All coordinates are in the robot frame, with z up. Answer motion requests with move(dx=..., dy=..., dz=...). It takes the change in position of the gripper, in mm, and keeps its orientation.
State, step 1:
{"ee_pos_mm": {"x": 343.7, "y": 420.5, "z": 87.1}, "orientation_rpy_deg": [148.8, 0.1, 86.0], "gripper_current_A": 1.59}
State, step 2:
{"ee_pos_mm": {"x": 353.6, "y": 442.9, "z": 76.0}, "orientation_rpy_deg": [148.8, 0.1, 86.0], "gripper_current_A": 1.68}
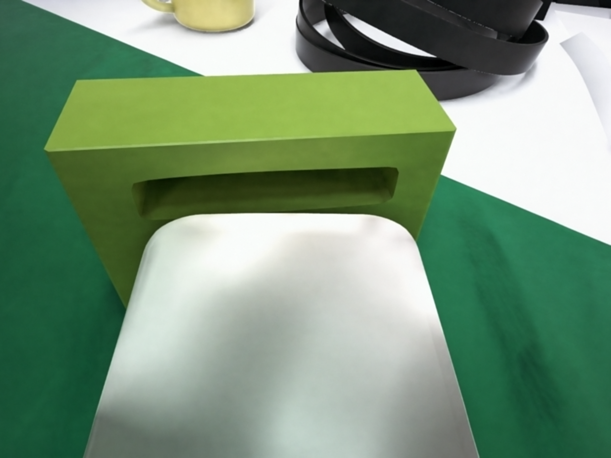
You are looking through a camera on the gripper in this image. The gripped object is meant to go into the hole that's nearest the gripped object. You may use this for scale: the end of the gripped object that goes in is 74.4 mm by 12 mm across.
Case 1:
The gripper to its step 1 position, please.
move(dx=-9.9, dy=-22.4, dz=11.1)
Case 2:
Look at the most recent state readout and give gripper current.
1.68 A
